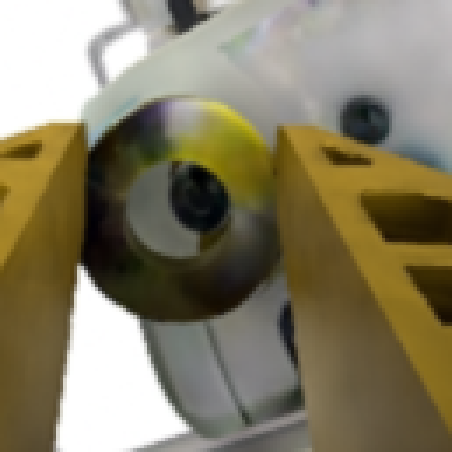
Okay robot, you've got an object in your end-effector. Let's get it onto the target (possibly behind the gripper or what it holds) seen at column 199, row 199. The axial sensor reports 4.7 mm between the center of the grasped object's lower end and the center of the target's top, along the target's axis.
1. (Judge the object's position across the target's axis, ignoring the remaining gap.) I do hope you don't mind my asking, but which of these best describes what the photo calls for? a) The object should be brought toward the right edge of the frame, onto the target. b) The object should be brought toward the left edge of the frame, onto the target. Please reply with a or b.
a

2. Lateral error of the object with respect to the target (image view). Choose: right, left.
Left

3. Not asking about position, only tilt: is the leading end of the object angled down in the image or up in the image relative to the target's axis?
Up

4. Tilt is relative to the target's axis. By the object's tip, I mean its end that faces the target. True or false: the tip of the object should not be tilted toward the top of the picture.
True

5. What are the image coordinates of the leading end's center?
(176, 202)

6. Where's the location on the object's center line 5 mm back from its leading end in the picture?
(175, 214)

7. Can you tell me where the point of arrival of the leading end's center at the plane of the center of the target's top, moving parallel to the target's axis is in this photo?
(178, 197)

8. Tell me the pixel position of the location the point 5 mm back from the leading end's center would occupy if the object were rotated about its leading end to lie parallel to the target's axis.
(173, 207)

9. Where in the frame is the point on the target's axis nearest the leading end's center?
(197, 204)

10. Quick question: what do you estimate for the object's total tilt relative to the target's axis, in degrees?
12°
